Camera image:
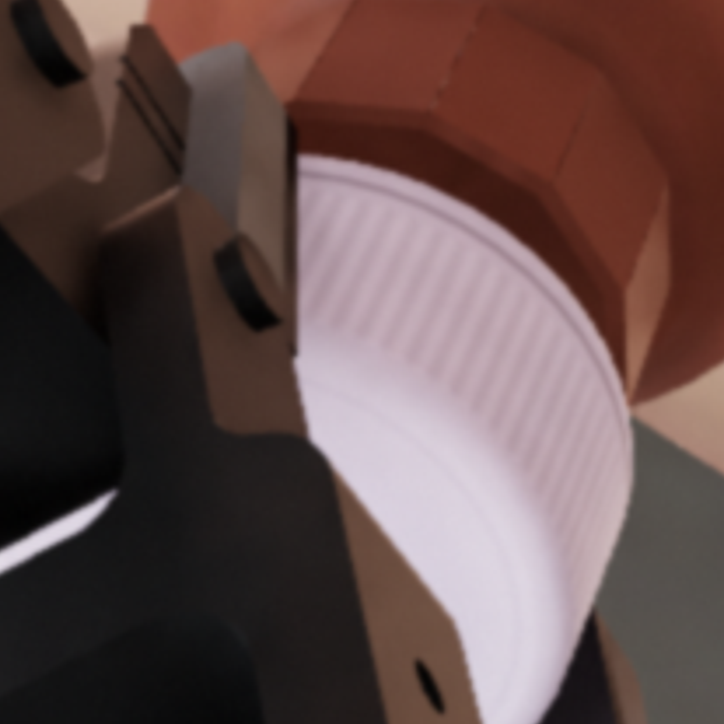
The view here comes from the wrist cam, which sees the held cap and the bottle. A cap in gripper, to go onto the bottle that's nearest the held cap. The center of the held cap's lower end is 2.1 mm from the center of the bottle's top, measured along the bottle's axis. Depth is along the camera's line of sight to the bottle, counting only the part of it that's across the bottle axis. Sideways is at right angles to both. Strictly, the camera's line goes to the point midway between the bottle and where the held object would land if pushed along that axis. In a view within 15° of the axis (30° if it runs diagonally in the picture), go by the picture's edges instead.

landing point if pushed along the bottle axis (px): [350, 385]
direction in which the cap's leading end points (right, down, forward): [0.26, -0.48, 0.84]
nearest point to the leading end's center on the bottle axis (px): [367, 342]
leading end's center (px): [342, 402]
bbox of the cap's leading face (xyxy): [61, 145, 635, 636]
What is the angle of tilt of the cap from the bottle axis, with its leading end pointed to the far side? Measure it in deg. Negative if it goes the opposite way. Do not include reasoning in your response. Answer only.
-1
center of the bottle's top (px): [376, 325]
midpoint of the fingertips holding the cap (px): [308, 458]
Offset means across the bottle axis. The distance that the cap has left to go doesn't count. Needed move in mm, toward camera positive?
6 mm
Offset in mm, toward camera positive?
-6 mm
